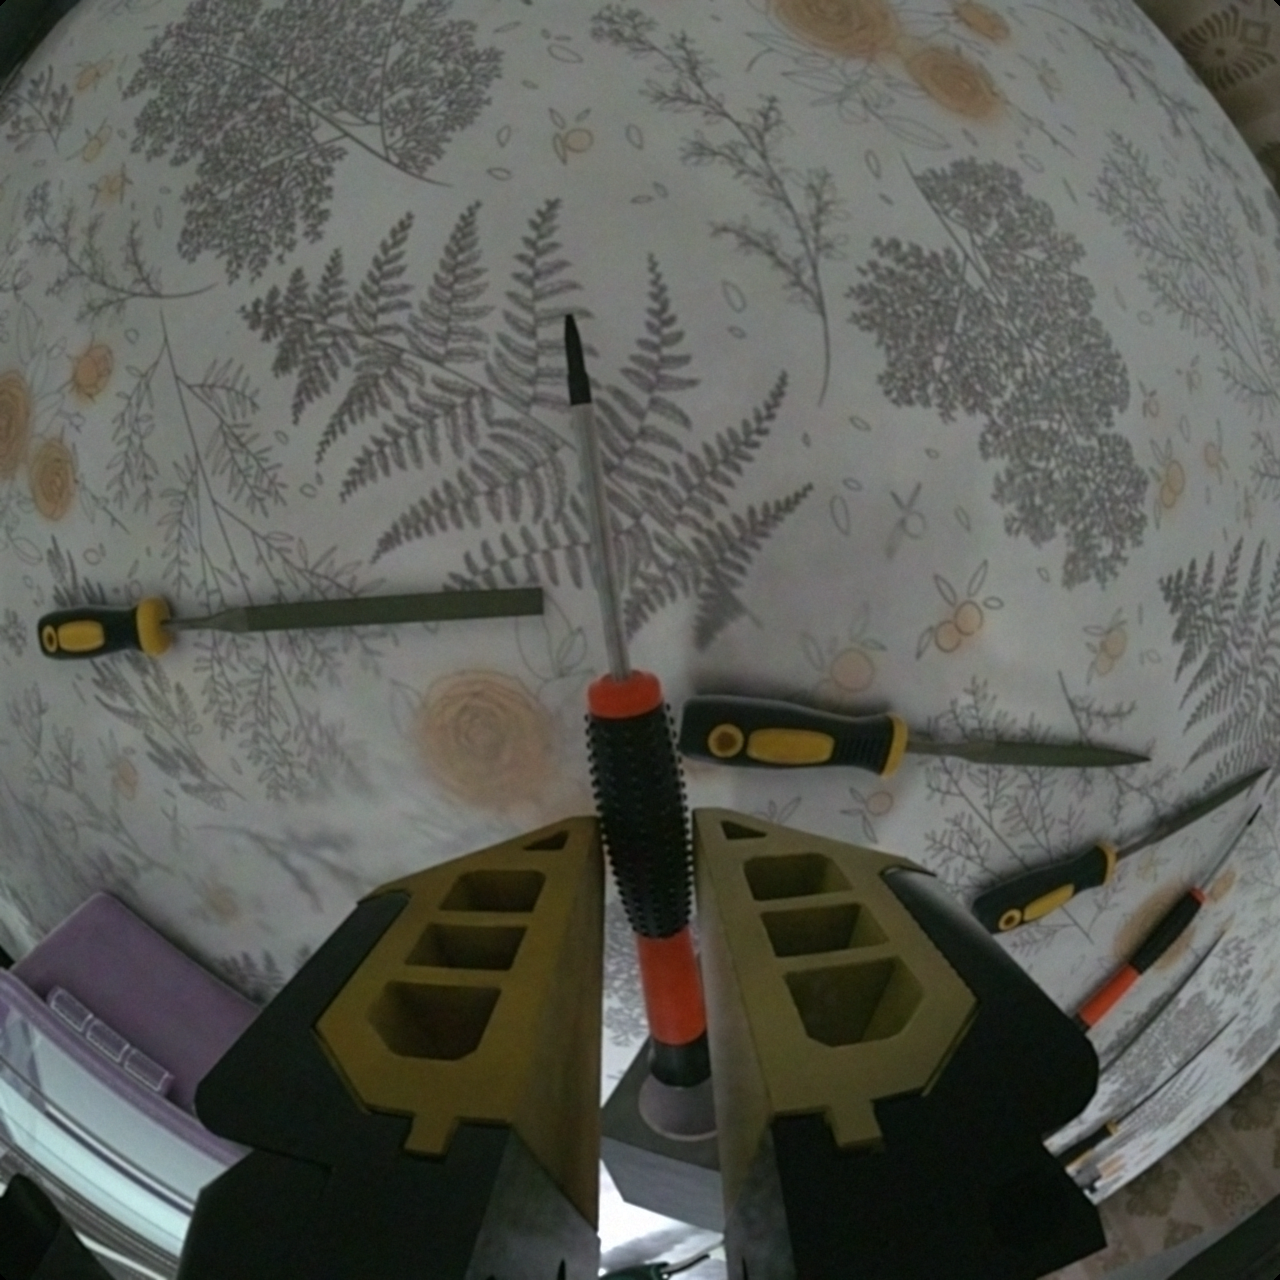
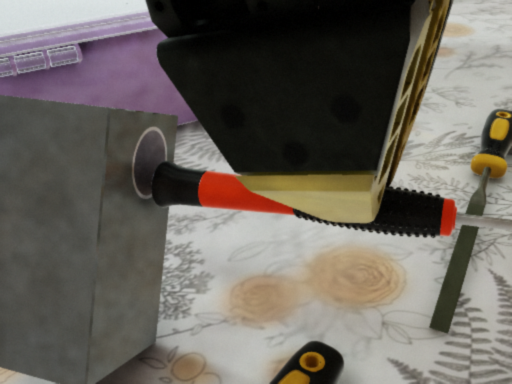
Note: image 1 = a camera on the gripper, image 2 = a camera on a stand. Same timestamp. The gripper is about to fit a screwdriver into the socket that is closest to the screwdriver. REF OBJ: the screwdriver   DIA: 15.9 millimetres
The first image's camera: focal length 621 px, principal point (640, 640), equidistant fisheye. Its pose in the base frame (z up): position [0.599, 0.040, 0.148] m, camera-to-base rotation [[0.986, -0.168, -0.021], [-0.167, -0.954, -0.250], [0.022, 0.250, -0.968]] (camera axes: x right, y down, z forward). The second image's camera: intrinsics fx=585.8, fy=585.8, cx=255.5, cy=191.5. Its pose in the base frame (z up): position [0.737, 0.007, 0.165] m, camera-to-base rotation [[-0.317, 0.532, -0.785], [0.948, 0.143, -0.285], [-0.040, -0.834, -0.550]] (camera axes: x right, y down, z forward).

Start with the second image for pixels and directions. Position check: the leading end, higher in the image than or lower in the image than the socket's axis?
Lower

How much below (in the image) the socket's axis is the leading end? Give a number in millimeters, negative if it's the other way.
6

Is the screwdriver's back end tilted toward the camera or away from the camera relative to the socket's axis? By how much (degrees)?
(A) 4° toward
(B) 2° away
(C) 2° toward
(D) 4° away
A

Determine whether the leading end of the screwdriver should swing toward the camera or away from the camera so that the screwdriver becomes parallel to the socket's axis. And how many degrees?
Toward, 4°

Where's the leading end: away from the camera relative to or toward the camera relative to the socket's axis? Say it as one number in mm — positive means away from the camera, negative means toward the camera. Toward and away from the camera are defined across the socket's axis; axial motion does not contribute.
6

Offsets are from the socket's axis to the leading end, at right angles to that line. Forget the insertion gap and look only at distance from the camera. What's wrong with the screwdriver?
Too far from the camera.

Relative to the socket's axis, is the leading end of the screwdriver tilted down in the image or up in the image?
Down
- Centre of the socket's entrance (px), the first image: (693, 1095)
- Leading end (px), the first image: (684, 1063)
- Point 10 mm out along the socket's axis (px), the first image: (687, 1072)
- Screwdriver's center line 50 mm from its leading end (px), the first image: (659, 913)
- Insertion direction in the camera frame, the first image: [0.17, 0.95, 0.25]
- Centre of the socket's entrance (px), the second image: (150, 163)
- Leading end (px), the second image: (161, 183)
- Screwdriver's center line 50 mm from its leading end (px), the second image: (303, 200)
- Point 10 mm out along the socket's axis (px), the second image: (178, 167)
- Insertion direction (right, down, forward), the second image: [-0.95, -0.14, 0.29]
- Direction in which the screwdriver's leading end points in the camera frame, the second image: [-0.93, -0.11, 0.35]
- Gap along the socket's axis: 2 mm
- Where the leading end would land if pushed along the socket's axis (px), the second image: (155, 182)
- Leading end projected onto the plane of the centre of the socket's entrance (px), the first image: (685, 1068)

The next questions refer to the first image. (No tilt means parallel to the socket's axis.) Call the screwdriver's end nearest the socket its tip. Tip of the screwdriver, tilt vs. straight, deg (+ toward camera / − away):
-4°
